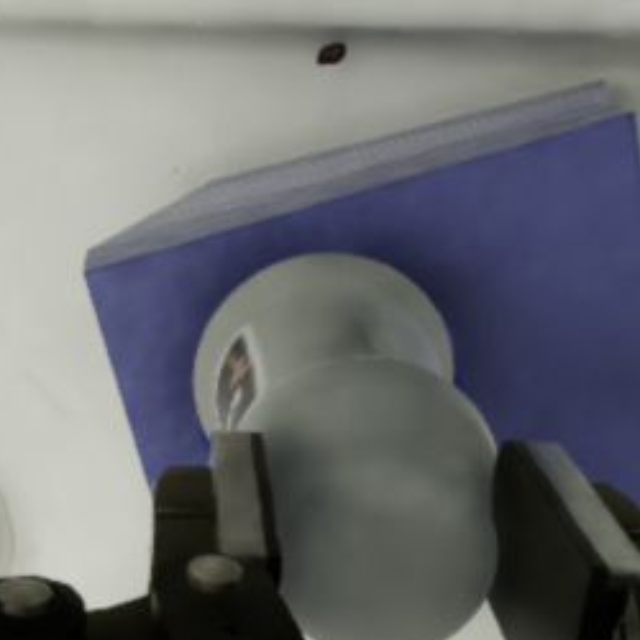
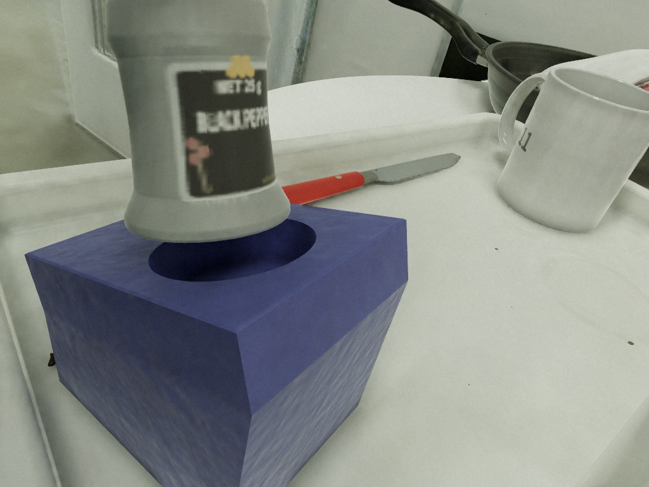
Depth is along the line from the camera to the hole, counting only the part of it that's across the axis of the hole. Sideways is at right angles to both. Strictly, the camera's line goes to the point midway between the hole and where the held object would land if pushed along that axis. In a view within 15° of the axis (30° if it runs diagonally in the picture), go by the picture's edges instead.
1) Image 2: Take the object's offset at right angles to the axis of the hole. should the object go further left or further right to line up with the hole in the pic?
further right
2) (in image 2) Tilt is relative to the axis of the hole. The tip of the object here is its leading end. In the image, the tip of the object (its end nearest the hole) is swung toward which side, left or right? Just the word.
left
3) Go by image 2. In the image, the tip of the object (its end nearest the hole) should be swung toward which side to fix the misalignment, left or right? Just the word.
right
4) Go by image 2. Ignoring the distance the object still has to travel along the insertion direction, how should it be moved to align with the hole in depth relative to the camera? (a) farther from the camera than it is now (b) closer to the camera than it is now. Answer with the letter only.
a
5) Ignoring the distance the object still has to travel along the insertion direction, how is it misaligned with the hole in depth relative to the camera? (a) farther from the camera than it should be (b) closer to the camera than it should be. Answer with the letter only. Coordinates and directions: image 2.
b
